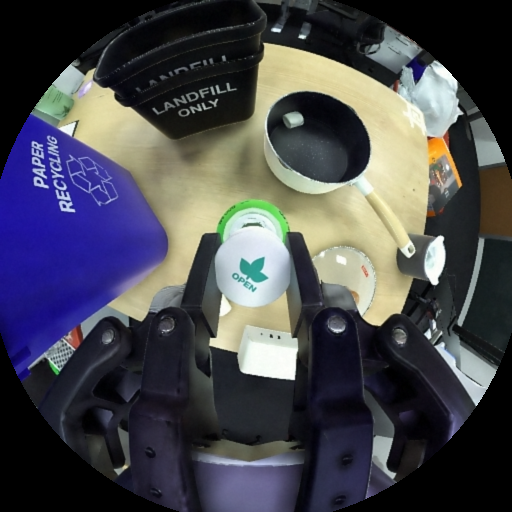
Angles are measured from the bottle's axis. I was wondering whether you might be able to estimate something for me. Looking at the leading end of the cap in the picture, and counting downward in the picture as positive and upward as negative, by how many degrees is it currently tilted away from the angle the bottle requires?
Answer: -4.3°
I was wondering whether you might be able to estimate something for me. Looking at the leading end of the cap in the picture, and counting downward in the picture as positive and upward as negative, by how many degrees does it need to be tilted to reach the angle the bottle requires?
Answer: +4.3°
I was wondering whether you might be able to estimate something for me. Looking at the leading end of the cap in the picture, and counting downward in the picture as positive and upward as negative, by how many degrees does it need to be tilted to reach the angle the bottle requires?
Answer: +4.3°
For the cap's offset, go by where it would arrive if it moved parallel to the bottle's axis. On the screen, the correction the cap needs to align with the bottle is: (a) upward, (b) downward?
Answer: (a) upward
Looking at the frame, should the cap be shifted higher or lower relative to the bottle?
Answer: Higher
